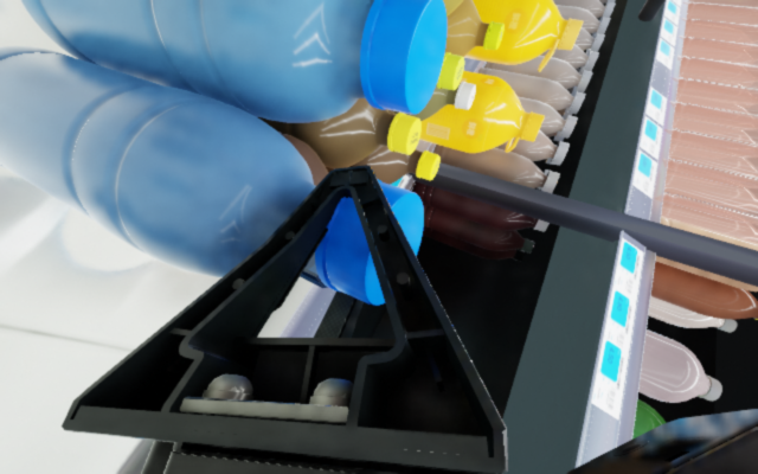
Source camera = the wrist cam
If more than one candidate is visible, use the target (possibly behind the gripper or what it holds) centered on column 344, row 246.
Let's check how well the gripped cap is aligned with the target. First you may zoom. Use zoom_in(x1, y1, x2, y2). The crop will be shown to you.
zoom_in(190, 90, 440, 340)
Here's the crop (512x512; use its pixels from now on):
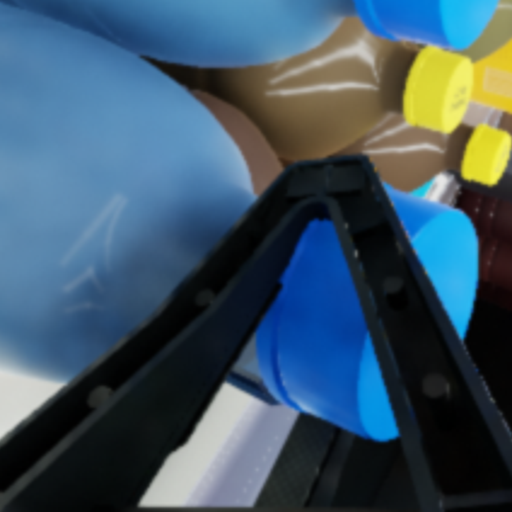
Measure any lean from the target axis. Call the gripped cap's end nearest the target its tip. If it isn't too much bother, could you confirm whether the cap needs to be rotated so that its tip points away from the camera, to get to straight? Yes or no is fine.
No
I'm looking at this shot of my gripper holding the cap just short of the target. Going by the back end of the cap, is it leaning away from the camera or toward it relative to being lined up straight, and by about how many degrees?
Toward the camera, 7.2°
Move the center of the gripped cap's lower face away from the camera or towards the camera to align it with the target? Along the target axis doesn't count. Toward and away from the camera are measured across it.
away
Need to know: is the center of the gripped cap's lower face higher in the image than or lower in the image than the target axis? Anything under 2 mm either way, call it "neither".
higher
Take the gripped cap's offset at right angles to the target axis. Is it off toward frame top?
Yes
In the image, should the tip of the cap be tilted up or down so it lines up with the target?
up
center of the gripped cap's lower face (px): (338, 295)
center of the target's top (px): (315, 320)
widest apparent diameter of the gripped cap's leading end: 240 px
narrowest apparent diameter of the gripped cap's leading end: 124 px
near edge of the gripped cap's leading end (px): (272, 263)
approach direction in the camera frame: [-0.87, -0.36, 0.33]
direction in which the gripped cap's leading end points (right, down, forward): [-0.84, -0.30, 0.44]
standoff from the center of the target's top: 5.6 mm
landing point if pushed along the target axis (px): (312, 284)
